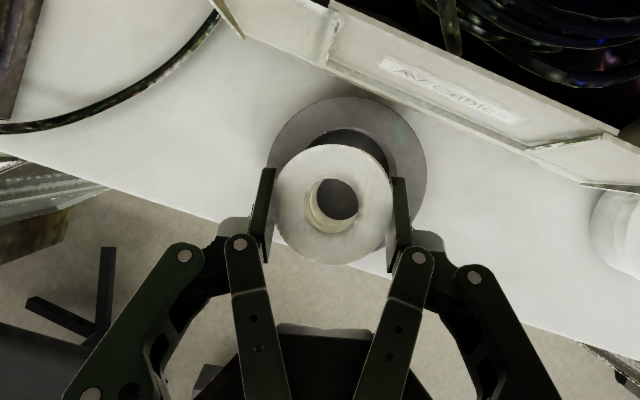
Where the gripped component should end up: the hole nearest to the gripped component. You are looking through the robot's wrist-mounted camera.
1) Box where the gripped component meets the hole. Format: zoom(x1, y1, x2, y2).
zoom(220, 30, 470, 280)
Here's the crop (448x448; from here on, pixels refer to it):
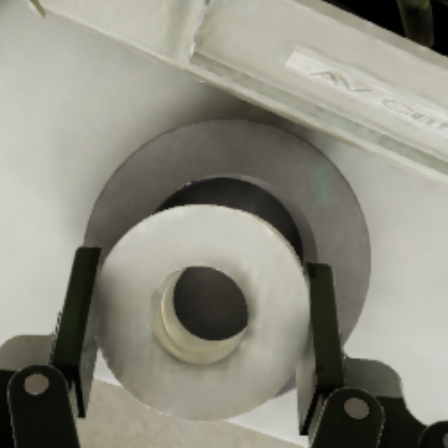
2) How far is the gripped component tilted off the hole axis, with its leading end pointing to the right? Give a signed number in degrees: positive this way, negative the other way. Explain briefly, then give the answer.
Leading end at (214, 299)
30 mm back along its center line: (199, 314)
If it were straight, that would be at (226, 315)
The difference has a component of 27.0 px to the left
At about 4.26 px/mm, that's 27.0 / 4.26 = 6.3 mm
Its back end leans asin(6.3 / 30) = 12° that way, so its leading end points to the right
Answer: +12
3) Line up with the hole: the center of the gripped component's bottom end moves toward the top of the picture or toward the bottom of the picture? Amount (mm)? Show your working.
Leading end at (214, 299), hole at (228, 265)
Gap along the axis ≈ 7.6 mm
Pushed straight in, it lands at (211, 296)
Its miss has a component of 30.7 px toward the bottom of the picture
Scale that way ≈ 3.48 px/mm
Offset = 30.7 / 3.48 = 8.8 mm
Answer: 8.8 mm up
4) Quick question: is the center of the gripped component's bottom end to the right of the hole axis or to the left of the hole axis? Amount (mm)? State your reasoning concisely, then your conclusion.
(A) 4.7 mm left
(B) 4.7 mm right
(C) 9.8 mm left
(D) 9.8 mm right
Leading end at (214, 299), hole at (228, 265)
Gap along the axis ≈ 7.6 mm
Pushed straight in, it lands at (211, 296)
Its miss has a component of 16.5 px to the left
Scale that way ≈ 3.48 px/mm
Offset = 16.5 / 3.48 = 4.7 mm
Answer: A
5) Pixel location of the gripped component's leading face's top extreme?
(214, 206)
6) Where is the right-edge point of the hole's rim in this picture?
(318, 265)
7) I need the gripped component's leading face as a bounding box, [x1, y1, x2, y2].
[123, 206, 308, 390]
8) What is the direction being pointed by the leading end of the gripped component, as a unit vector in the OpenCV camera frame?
[0.16, -0.12, 0.98]
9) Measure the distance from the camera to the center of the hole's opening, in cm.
19.9 cm
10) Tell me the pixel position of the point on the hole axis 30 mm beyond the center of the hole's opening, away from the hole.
(242, 274)
